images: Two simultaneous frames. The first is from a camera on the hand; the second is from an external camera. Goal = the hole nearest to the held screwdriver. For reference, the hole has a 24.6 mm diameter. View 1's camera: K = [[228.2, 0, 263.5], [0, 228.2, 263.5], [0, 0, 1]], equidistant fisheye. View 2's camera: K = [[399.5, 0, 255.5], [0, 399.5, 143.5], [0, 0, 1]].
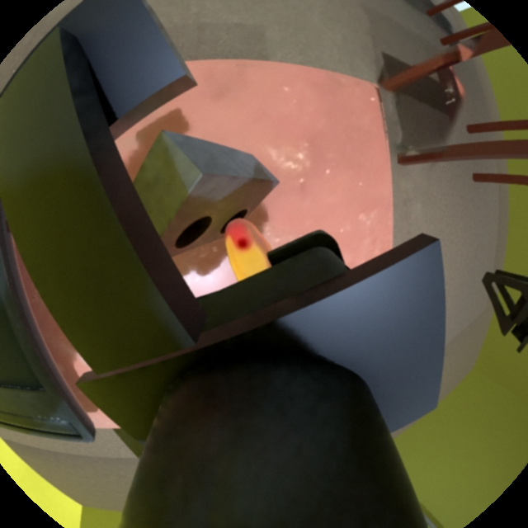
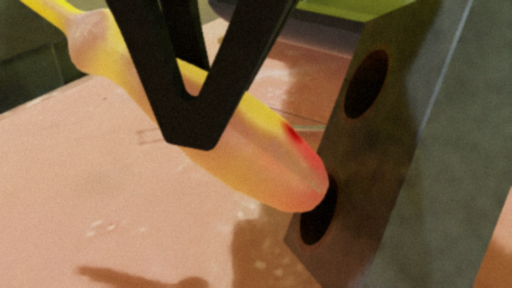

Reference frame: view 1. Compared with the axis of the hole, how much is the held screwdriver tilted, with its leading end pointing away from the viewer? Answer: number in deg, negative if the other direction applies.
+9

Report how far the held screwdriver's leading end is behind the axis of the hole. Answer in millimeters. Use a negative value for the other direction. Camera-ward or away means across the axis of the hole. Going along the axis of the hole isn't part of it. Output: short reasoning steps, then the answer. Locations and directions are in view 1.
View 1: leading end at (234, 221), hole at (234, 221)
View 2: leading end at (321, 198), hole at (317, 208)
Let g be the gap along the axis, d the offset away from view 1's camera, and s the offset to the right in view 1
s ≈ 0.1 mm
In view 1 it looks -0.1 mm out along the axis: 0.97 g + 0.25 d = -0.1
In view 2 it looks -3.5 mm across the axis (down is positive): 0.83 d + 0.55 s = -3.5
Solving: g = 1.0 mm, d = -4.3 mm
Answer: -4.3

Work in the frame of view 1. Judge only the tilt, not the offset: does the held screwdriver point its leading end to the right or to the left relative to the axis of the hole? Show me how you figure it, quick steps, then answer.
Leading end at (234, 221)
30 mm back along its center line: (253, 261)
If it were straight, that would be at (264, 255)
The difference has a component of 11.9 px to the left
At about 1.57 px/mm, that's 11.9 / 1.57 = 7.6 mm
Its tail end leans asin(7.6 / 30) = 15° that way, so its leading end points to the right
Answer: right

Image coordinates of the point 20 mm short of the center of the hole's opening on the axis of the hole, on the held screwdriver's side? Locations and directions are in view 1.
(253, 243)

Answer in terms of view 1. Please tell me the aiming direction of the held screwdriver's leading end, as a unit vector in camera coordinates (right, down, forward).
[-0.43, -0.88, 0.18]

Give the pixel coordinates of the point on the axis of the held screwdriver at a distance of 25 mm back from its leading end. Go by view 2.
(258, 154)

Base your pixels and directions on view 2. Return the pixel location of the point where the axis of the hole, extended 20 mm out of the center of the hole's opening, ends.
(262, 189)

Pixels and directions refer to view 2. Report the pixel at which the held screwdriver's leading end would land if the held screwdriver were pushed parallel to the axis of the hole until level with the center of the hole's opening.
(323, 199)

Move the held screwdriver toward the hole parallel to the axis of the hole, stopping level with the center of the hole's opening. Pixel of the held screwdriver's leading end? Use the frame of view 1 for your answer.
(233, 220)

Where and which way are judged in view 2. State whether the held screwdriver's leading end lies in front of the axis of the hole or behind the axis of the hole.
in front

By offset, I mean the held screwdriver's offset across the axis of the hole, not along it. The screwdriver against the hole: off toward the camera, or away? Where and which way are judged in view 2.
toward the camera
